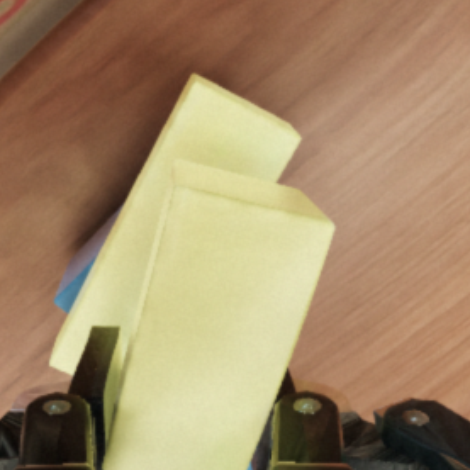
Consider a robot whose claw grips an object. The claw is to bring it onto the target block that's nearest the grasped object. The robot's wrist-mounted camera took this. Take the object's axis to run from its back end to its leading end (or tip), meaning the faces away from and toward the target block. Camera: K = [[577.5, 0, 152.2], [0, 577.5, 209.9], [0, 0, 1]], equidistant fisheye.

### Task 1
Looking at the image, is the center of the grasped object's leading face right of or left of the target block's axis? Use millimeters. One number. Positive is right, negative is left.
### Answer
9.2
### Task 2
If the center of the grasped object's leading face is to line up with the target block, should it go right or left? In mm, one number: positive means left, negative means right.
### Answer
9.2
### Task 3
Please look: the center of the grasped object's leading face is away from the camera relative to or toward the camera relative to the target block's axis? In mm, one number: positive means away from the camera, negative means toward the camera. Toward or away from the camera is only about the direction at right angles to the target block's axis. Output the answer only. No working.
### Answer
-0.4
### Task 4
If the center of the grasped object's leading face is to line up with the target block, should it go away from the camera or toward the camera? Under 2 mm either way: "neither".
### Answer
neither
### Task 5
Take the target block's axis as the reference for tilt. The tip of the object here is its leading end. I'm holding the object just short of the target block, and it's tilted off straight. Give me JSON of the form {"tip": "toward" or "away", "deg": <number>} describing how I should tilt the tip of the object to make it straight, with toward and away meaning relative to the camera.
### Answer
{"tip": "toward", "deg": 8}
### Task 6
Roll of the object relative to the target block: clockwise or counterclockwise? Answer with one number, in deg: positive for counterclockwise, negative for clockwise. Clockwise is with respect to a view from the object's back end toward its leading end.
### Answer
13
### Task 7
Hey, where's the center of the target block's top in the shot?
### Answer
[163, 264]
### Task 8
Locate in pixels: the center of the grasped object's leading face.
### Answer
[203, 301]
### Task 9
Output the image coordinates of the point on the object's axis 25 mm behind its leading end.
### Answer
[208, 353]
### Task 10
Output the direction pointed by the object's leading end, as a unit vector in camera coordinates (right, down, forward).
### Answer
[0.04, -0.23, 0.97]
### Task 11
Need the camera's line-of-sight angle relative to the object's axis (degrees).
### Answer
23°
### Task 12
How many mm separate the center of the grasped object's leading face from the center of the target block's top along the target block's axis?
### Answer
20.1 mm
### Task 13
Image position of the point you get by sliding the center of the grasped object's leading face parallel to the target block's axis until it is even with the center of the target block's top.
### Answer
[199, 262]
